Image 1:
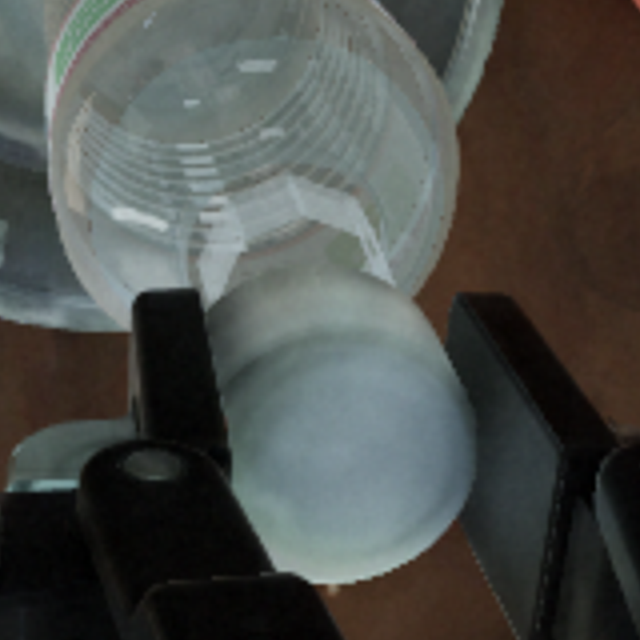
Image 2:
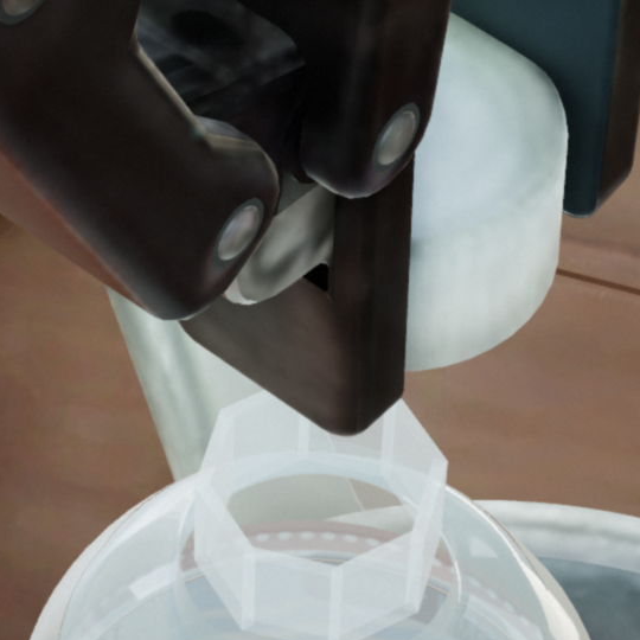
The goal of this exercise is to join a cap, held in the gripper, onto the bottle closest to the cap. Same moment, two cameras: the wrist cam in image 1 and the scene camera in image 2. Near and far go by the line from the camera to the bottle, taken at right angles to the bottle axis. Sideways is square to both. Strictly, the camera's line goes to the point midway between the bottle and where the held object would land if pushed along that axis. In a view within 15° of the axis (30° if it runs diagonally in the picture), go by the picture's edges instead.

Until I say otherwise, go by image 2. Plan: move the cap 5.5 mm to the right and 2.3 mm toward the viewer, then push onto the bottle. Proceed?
No. That move goes the wrong way. Move the cap 5.5 mm to the left and 2.3 mm toward the viewer. Then push it straight on.
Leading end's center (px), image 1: [307, 388]
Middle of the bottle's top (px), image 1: [302, 295]
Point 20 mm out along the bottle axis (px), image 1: [330, 361]
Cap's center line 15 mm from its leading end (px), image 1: [332, 455]
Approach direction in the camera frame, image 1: [-0.02, -0.34, 0.94]
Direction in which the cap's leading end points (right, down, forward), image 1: [-0.02, -0.34, 0.94]
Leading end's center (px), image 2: [392, 241]
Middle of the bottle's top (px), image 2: [320, 473]
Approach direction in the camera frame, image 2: [-0.01, 0.59, 0.81]
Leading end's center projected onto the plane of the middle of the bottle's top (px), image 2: [378, 457]
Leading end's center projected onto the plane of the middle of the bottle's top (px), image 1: [265, 273]
